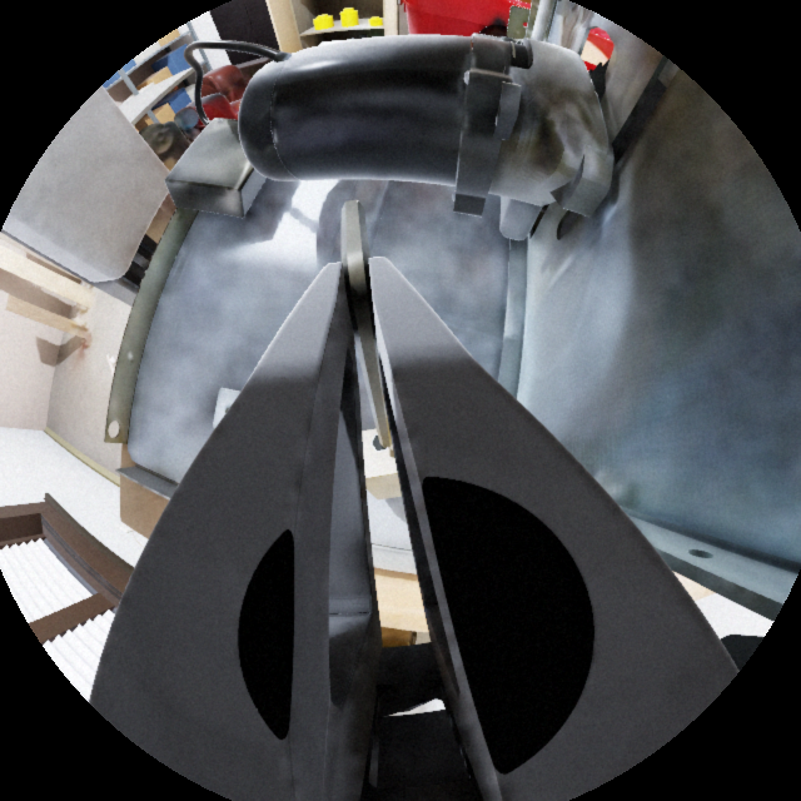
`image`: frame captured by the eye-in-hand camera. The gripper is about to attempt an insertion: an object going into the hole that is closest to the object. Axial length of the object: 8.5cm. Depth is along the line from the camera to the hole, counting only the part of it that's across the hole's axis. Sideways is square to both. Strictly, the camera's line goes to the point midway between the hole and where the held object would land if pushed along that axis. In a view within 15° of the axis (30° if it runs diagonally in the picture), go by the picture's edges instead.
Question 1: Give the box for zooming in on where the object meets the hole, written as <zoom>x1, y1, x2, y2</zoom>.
<zoom>300, 380, 430, 510</zoom>
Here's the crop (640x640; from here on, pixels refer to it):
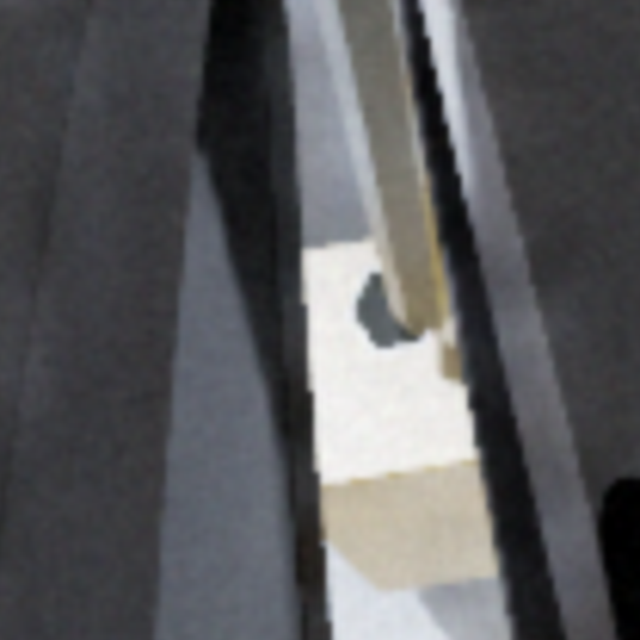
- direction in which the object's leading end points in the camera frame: [0.02, 0.47, 0.88]
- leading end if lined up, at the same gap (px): [379, 274]
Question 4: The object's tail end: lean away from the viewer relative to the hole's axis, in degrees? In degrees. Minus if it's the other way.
-3
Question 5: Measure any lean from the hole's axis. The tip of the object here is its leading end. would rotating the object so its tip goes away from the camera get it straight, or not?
no
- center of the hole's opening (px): [394, 306]
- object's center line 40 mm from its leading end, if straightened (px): [315, 51]
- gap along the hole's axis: 7 mm
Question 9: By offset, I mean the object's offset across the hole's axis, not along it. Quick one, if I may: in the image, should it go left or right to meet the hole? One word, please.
left
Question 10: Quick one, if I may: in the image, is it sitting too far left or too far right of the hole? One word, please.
right
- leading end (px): [423, 306]
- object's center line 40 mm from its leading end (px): [378, 63]
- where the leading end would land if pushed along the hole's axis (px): [436, 337]
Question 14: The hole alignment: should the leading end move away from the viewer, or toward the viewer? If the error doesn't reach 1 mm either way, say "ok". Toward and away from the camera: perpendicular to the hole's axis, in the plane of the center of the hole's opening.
away
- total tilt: 6°
